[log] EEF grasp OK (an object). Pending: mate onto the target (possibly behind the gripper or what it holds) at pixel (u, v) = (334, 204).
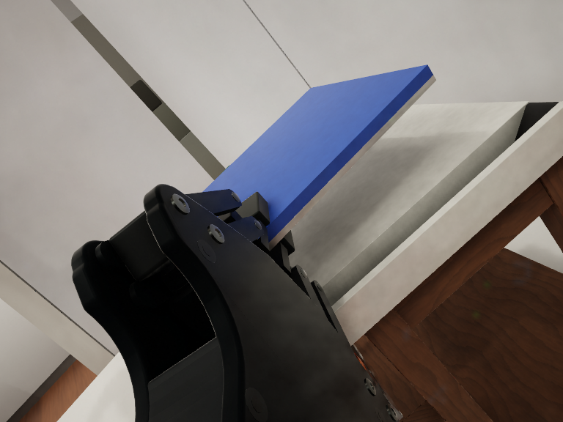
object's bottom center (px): [287, 166]
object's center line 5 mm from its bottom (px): [280, 158]
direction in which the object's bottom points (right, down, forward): [0.61, 0.69, 0.40]
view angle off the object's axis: 71 degrees
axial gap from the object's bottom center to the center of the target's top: 0.0313 m
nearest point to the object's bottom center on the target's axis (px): [294, 156]
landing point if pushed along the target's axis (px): [329, 215]
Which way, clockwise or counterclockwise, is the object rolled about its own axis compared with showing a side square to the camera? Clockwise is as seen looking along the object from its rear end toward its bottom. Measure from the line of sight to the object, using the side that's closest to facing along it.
counterclockwise
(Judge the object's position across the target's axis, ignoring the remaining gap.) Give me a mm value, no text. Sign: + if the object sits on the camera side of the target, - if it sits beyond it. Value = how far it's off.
6.5
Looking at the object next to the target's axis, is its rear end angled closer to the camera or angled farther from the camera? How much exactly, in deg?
closer, 5 degrees
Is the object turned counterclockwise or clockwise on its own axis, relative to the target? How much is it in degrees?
counterclockwise, 10 degrees
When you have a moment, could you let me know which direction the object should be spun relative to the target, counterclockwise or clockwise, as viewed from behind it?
Clockwise
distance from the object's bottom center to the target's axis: 0.0085 m
